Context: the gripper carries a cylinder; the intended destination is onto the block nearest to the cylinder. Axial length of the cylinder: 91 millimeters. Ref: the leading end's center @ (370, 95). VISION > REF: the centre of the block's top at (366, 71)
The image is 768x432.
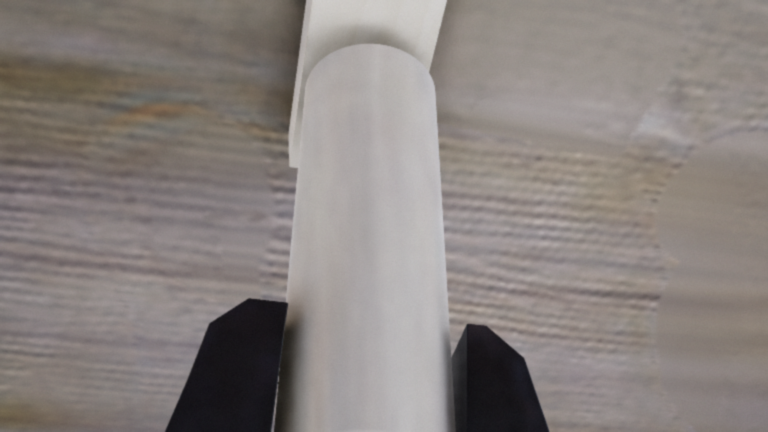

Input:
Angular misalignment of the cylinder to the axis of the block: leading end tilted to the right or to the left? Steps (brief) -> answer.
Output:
Leading end at (370, 95)
50 mm back along its center line: (366, 271)
If it were straight, that would be at (393, 244)
The difference has a component of 31.0 px to the left
At about 5.33 px/mm, that's 31.0 / 5.33 = 5.8 mm
Its rear end leans asin(5.8 / 50) = 7° that way, so its leading end points to the right
=> Right

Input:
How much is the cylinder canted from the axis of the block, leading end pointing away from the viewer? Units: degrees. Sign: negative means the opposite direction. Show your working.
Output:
Leading end at (370, 95)
50 mm back along its center line: (366, 271)
If it were straight, that would be at (393, 244)
The difference has a component of 25.1 px away from the viewer
At about 3.82 px/mm, that's 25.1 / 3.82 = 6.6 mm
Its rear end leans asin(6.6 / 50) = 8° that way, so its leading end points toward the viewer
=> -8

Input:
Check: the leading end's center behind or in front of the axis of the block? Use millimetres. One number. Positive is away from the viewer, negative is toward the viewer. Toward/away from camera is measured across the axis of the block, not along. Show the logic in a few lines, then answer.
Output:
Leading end at (370, 95), block at (366, 71)
Gap along the axis ≈ 6.3 mm
Pushed straight on, it lands at (367, 80)
Its miss has a component of 9.4 px away from the viewer
Scale that way ≈ 3.67 px/mm
Offset = 9.4 / 3.67 = 2.6 mm
=> 2.6
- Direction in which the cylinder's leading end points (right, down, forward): [0.00, -0.76, 0.65]
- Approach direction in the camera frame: [-0.10, -0.66, 0.75]
